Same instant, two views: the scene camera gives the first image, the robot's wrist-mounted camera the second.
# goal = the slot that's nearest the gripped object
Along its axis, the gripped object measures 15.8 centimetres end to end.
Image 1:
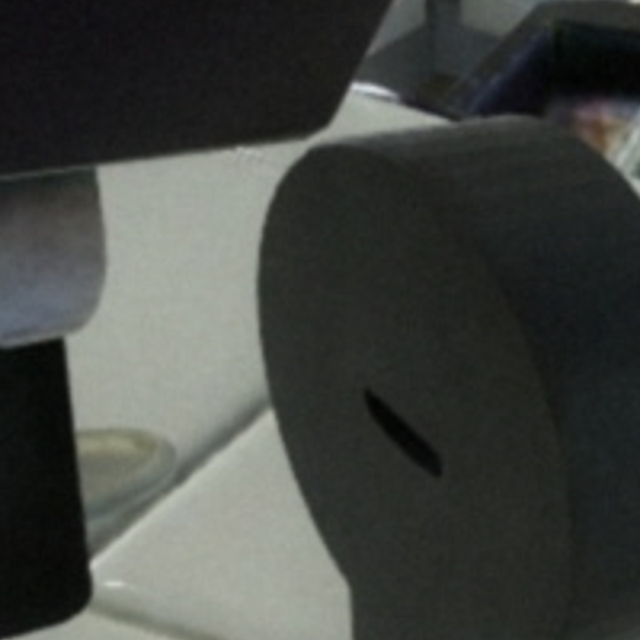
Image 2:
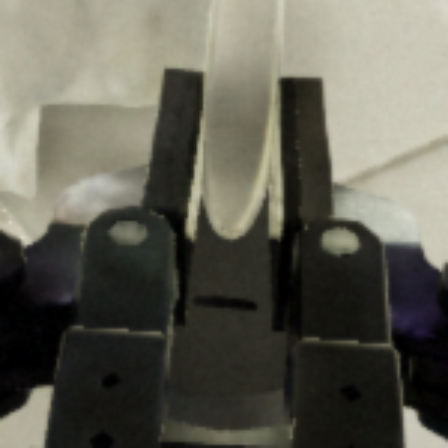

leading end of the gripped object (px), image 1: (173, 451)
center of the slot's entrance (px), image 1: (402, 434)
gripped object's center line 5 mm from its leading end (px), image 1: (105, 469)
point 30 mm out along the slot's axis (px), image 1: (25, 535)
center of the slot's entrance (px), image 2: (225, 302)
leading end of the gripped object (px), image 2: (228, 236)
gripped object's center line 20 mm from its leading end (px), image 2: (236, 140)
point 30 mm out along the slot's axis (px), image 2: (233, 171)
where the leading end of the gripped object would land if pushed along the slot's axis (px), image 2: (223, 317)
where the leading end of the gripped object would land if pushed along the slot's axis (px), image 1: (403, 394)
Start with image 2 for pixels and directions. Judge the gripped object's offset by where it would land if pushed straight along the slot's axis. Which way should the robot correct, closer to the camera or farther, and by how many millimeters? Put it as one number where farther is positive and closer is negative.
+4.0 mm
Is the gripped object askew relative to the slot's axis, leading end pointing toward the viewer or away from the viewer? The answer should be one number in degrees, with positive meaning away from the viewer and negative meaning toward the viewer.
-1.4
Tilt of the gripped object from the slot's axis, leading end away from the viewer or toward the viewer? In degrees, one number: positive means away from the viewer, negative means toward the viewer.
-1.4
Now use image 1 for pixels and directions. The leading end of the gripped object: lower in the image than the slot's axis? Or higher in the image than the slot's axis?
higher
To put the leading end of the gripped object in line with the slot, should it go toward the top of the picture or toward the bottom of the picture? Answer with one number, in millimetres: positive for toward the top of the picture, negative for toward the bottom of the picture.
-3.1
